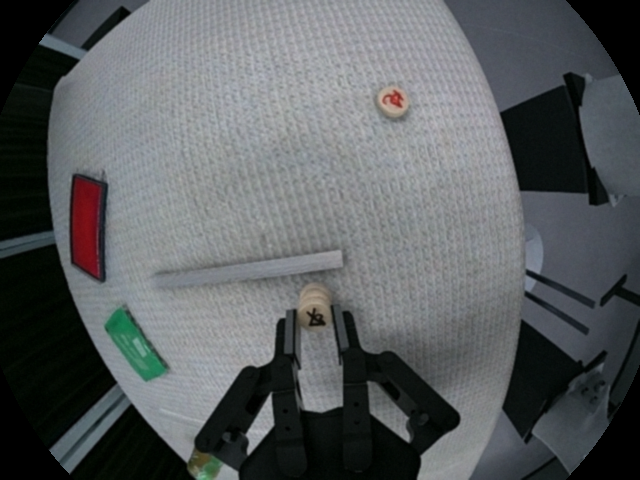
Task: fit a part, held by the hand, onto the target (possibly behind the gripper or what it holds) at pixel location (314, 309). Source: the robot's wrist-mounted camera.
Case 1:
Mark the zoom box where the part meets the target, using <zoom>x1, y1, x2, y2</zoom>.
<zoom>260, 250, 360, 350</zoom>
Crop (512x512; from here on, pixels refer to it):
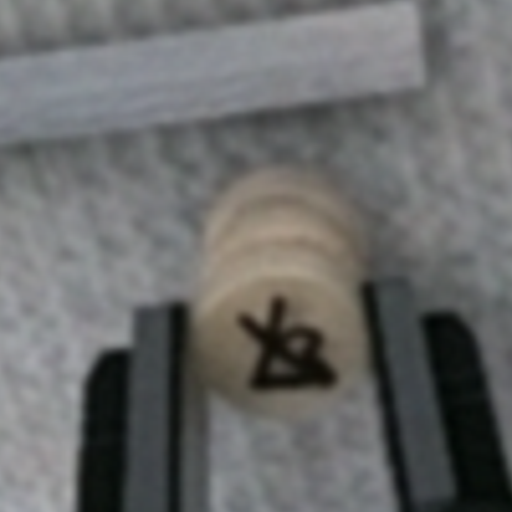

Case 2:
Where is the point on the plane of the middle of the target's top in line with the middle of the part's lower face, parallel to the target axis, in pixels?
[280, 305]

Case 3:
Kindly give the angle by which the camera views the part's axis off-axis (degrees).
27

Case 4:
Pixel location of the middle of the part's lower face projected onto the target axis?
[279, 311]

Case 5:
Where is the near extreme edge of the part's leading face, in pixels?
[292, 237]

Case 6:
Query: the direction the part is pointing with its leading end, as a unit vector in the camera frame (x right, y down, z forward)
[-0.03, -0.17, 0.98]

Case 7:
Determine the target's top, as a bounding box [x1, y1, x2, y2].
[199, 230, 362, 373]

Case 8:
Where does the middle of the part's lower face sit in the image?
[279, 312]

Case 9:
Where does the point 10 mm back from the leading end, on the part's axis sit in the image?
[280, 346]

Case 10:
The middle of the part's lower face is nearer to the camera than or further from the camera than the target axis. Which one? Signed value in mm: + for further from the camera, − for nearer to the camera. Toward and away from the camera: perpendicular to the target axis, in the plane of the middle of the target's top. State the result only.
0

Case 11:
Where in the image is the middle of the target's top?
[280, 303]
